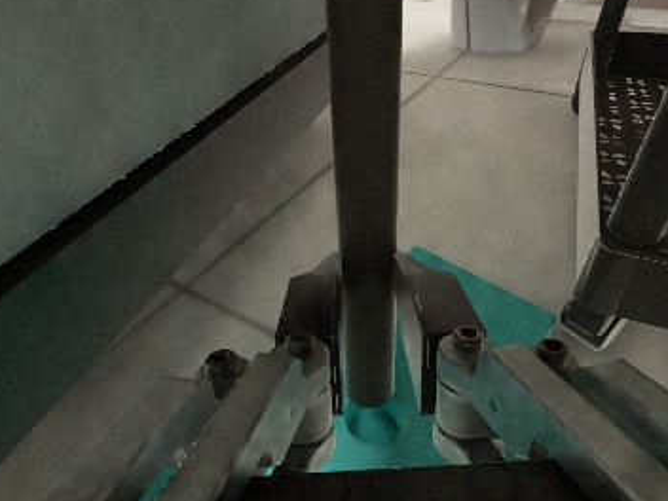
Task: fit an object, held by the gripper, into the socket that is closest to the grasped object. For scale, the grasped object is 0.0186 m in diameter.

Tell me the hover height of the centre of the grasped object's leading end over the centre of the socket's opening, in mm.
12.5 mm

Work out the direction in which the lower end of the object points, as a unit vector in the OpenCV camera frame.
[0.03, 0.89, 0.46]

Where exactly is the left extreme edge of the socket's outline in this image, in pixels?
(344, 415)

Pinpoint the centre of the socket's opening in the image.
(372, 415)

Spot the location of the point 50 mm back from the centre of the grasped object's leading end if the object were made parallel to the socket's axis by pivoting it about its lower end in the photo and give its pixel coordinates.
(367, 301)

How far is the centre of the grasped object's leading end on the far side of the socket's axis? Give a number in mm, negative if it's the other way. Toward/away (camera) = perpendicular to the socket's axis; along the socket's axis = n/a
4.4

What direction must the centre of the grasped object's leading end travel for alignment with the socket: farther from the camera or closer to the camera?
Closer

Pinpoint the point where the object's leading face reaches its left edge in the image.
(345, 388)

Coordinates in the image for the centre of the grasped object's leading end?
(369, 388)

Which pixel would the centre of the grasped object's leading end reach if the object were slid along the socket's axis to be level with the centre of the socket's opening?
(369, 405)

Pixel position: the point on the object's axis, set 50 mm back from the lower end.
(367, 278)

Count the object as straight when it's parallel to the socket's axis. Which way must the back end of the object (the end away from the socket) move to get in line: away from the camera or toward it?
Toward it

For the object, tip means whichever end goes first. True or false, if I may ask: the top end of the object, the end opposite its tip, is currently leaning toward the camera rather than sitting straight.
False

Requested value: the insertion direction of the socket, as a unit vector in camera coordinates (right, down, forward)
[0.04, 0.76, 0.65]

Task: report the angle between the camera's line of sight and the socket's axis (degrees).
27.1 degrees
